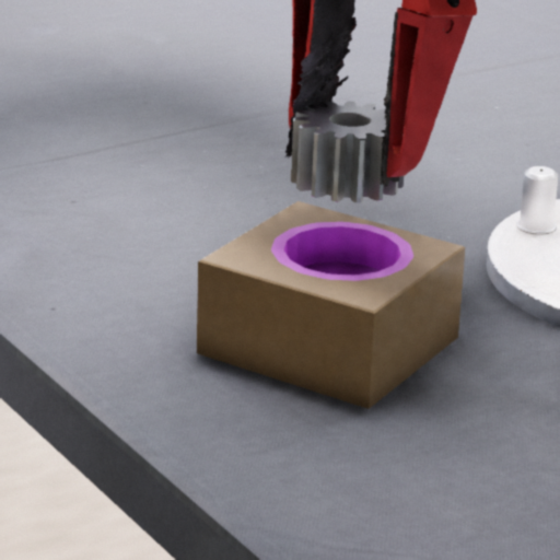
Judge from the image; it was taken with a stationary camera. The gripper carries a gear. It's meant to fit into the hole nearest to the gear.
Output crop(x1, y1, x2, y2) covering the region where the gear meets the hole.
crop(210, 80, 460, 330)
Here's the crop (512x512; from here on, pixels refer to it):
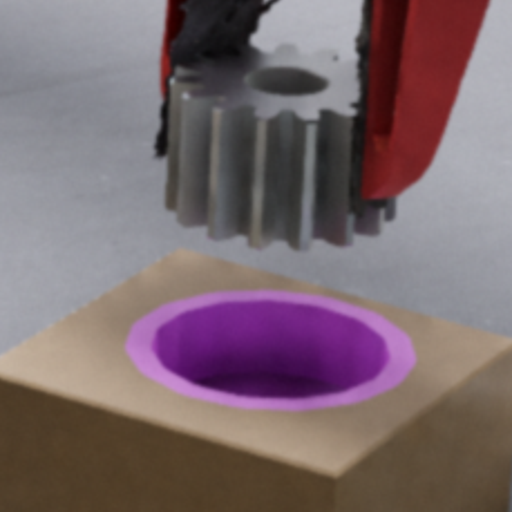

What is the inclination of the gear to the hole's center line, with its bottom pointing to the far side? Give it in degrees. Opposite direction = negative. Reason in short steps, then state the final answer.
If it were straight, the gear would be seen about 68° from end-on
It's seen about 69° from end-on
Its top leans 69 - 68 = 1° to the far side, so its bottom points to the near side
Answer: -1

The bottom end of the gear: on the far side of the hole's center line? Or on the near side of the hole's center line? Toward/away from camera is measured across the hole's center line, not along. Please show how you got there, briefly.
Bottom at [279, 209], hole at [270, 348]
Gap along the axis ≈ 24.9 mm
Pushed straight in, it lands at [273, 332]
Its miss has a component of 15.7 px to the far side
Scale that way ≈ 2.21 px/mm
Offset = 15.7 / 2.21 = 7.1 mm
Answer: Far side

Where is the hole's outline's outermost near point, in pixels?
[268, 398]

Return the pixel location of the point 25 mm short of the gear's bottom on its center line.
[287, 80]

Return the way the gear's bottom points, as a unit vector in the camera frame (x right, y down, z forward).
[-0.04, 0.91, 0.41]
